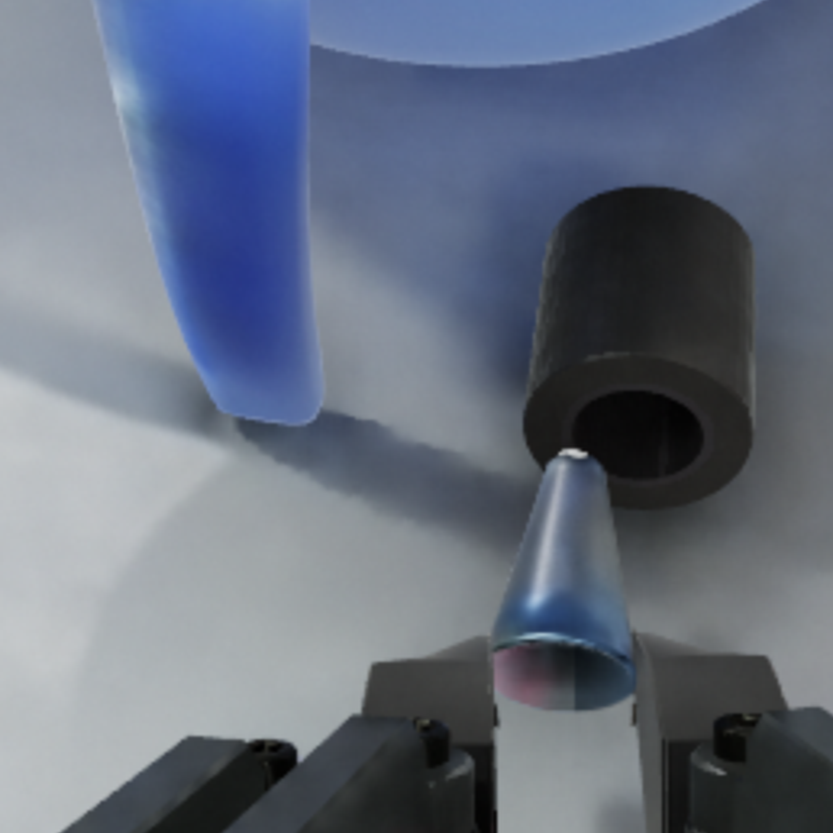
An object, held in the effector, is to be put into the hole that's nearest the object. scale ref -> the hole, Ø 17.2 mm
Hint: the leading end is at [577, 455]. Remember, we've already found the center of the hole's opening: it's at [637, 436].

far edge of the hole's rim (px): [632, 479]
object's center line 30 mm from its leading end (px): [558, 671]
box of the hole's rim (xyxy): [571, 390, 703, 479]
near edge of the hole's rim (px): [642, 390]
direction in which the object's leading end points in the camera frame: [0.09, -0.80, 0.59]
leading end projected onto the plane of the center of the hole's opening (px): [583, 394]
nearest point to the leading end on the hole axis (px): [632, 497]
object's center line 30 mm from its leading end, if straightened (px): [556, 651]
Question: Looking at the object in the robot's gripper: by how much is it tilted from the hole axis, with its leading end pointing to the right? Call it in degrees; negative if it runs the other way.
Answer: -1
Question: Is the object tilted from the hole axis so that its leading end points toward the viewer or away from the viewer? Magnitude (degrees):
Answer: toward, 8°
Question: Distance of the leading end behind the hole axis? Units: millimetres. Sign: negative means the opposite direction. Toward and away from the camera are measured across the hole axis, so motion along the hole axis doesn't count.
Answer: -7
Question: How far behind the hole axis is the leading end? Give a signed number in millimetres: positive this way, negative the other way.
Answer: -7
